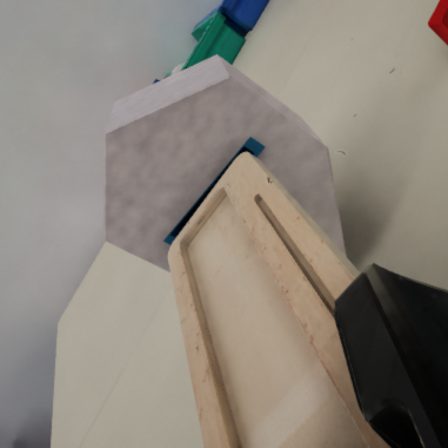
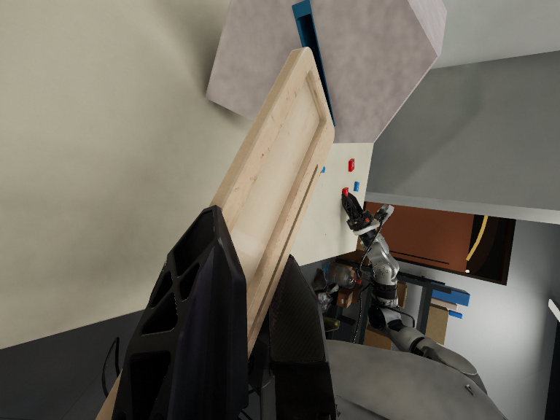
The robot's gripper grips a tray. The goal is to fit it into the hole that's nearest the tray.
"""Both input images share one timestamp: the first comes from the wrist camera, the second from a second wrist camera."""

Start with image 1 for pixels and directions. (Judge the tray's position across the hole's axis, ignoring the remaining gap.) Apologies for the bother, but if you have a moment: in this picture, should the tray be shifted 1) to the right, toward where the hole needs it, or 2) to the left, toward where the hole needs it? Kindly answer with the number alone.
1

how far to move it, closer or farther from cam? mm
farther, 6.1 mm

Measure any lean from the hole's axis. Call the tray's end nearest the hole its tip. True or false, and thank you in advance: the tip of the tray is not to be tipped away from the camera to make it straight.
True

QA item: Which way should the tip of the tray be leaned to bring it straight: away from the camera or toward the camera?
The tip should be leaned 2° toward the camera.

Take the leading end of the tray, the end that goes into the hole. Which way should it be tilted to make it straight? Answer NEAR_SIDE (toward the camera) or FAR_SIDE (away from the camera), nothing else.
NEAR_SIDE

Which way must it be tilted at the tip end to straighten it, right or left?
right

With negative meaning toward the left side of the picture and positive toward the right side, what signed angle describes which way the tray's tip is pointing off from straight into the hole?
-7°
